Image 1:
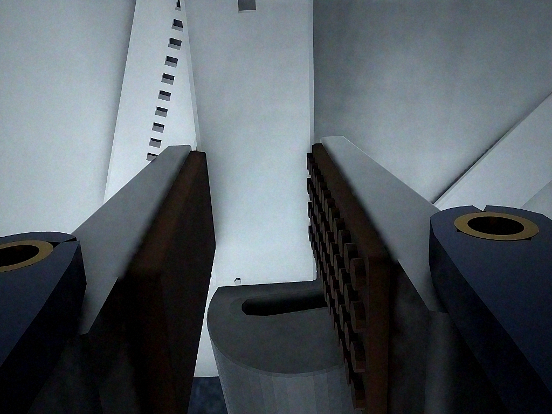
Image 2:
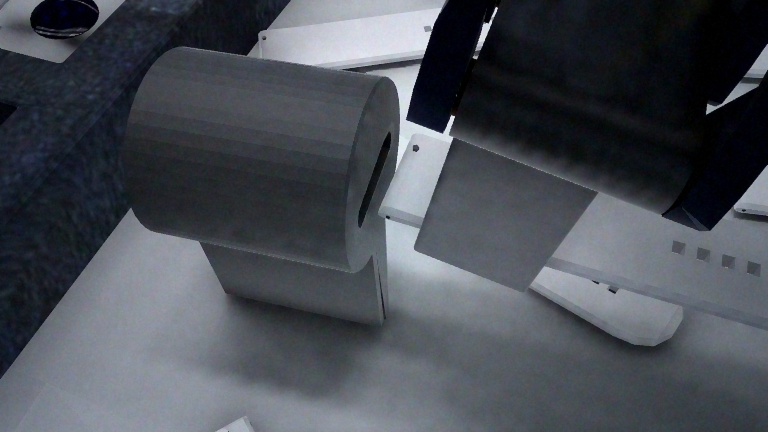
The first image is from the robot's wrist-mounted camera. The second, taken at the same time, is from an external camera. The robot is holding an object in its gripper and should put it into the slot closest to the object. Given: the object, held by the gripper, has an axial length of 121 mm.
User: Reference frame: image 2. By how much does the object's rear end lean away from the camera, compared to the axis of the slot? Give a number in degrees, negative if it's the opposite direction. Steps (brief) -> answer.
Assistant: Leading end at (396, 172)
50 mm back along its center line: (649, 244)
If it were straight, that would be at (656, 218)
The difference has a component of 0.6 px farther from the camera
At about 0.82 px/mm, that's 0.6 / 0.82 = 0.7 mm
Its rear end leans asin(0.7 / 50) = 1° that way, so its leading end points closer to the camera
Answer: 1
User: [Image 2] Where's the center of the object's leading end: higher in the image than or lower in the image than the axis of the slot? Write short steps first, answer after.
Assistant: Leading end at (396, 172), slot at (375, 176)
Gap along the axis ≈ 2.3 mm
Pushed straight in, it lands at (385, 170)
Its miss has a component of 7.1 px up in the image
Scale that way ≈ 5.15 px/mm
Offset = 7.1 / 5.15 = 1.4 mm
Answer: higher
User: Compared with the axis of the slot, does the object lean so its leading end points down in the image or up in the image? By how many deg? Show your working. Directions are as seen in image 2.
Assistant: Leading end at (396, 172)
50 mm back along its center line: (649, 244)
If it were straight, that would be at (656, 218)
The difference has a component of 26.9 px down in the image
At about 5.38 px/mm, that's 26.9 / 5.38 = 5.0 mm
Its rear end leans asin(5.0 / 50) = 6° that way, so its leading end points up in the image
Answer: 6 degrees up
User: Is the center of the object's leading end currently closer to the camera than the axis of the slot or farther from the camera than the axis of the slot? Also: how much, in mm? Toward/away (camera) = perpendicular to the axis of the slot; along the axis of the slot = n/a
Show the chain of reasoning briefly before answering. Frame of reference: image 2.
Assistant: Image 2: leading end at (396, 172), slot at (375, 176)
Image 1: leading end at (264, 281), slot at (296, 302)
Let g be the gap along the axis, d the offset away from image 2's camera, and s the offset downward in image 2
s ≈ -1.4 mm
In image 2 it looks 4.0 mm out along the axis: 0.98 g + 0.22 d = 4.0
In image 1 it looks -6.1 mm across the axis (right is positive): -0.64 d + 0.76 s = -6.1
Solving: g = 2.3 mm, d = 7.9 mm
Answer: 7.9 mm farther
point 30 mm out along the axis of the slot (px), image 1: (281, 173)
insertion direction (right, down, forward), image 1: [0.11, 0.85, 0.52]
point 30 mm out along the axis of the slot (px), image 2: (534, 204)
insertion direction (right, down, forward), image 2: [-0.96, -0.18, 0.20]
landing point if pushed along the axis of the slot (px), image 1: (266, 289)
